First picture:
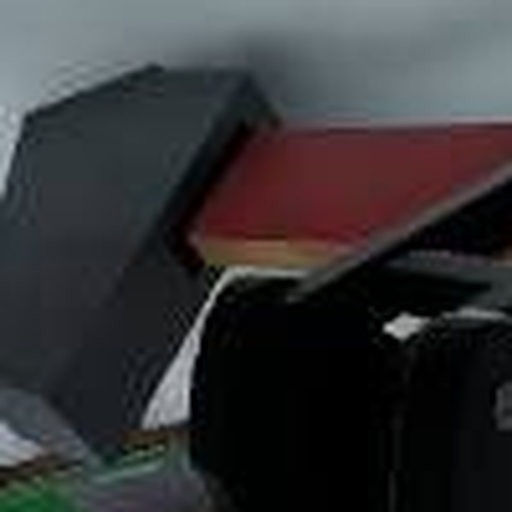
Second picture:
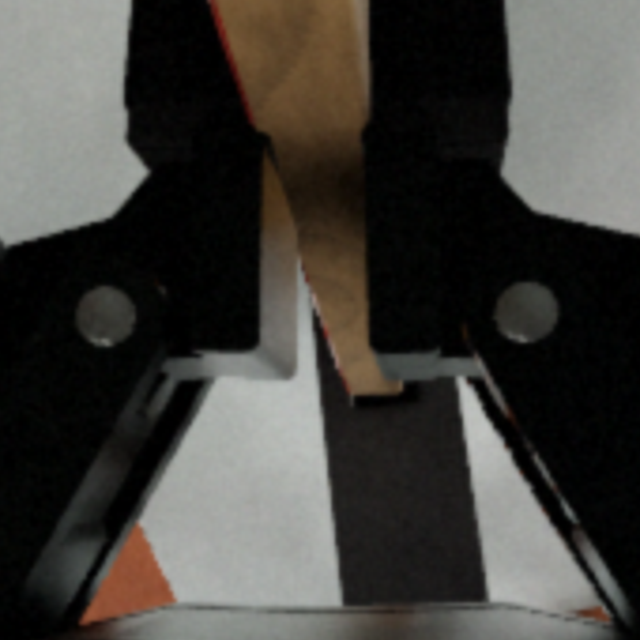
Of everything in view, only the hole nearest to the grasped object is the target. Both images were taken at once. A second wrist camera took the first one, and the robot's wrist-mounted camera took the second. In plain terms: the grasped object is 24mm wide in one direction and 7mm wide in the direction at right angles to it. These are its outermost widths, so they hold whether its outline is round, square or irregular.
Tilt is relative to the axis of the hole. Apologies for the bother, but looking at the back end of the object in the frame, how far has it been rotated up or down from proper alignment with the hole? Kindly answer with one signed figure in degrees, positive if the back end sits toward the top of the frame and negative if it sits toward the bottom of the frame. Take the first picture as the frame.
+3°
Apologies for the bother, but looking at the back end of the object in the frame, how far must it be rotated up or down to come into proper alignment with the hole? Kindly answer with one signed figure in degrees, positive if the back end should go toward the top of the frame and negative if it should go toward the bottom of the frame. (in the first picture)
-3°
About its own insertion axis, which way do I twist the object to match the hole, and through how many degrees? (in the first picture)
Counterclockwise, through 6 degrees.
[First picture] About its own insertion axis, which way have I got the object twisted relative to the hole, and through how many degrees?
Clockwise, through 6 degrees.
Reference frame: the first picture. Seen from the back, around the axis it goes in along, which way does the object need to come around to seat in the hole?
Counterclockwise
